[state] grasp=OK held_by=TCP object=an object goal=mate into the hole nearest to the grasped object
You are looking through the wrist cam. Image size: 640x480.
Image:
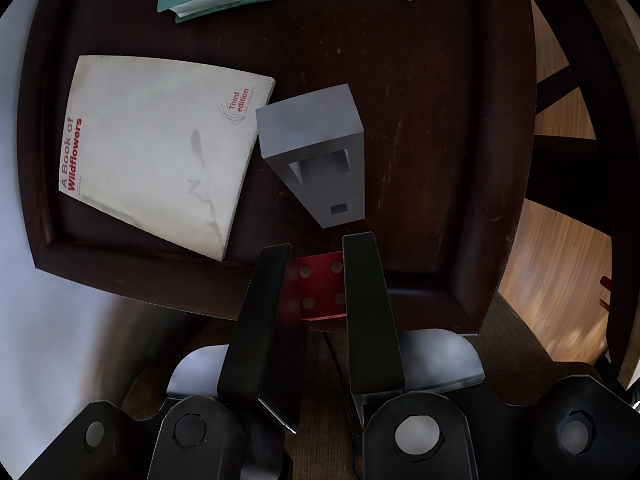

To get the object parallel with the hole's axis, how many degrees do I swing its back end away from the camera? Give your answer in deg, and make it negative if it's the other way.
10
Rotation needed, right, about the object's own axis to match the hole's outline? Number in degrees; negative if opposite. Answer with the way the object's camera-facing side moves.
-1
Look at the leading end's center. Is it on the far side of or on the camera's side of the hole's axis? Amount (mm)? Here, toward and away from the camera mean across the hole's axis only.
Camera's side, 0.4 mm
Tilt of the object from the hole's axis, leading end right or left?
Right
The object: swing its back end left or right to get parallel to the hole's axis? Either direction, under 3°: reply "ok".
Right
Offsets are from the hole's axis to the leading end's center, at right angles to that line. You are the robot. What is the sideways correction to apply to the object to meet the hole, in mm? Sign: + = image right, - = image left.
+5.2 mm
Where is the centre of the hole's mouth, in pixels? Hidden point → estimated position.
(322, 167)
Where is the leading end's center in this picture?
(323, 261)
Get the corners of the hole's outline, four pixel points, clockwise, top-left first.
(288, 164), (347, 148), (350, 171), (301, 184)
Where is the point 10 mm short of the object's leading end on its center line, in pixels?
(328, 298)
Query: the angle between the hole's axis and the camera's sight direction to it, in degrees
65°
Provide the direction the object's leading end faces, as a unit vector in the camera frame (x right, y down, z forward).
[-0.12, -0.94, 0.33]
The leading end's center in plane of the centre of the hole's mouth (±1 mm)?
No
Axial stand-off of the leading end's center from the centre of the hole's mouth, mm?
26.1 mm
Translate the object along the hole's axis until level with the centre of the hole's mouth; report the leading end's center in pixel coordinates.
(304, 171)
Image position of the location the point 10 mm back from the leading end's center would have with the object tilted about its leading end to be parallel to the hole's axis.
(331, 298)
